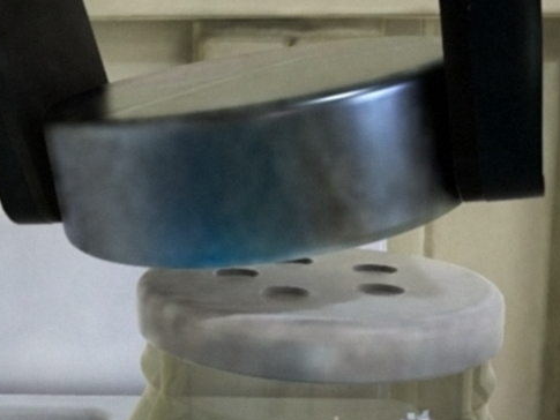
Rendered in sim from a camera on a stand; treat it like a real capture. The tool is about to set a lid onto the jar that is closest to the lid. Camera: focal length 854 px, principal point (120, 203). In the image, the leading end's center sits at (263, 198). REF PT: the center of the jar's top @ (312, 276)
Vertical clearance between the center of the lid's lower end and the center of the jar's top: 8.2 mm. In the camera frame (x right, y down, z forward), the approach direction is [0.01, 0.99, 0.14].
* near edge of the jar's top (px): (317, 325)
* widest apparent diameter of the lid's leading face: 417 px
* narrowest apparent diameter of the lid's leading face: 111 px
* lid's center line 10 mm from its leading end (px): (250, 110)
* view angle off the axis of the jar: 77 degrees
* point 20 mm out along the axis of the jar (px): (315, 91)
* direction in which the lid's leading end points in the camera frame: [0.18, 0.95, 0.24]
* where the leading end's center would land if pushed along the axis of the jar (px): (262, 271)

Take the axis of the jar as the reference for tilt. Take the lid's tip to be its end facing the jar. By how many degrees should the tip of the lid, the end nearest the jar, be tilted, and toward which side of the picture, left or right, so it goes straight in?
8° to the left

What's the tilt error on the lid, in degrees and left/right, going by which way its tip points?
8° right

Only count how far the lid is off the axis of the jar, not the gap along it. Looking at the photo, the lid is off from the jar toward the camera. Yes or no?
No

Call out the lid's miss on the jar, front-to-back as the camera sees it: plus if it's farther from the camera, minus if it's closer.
+1.6 mm

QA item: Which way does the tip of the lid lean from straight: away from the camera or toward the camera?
The tip leans 8° away from the camera.

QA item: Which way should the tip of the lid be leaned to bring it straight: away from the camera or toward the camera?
The tip should be leaned 8° toward the camera.
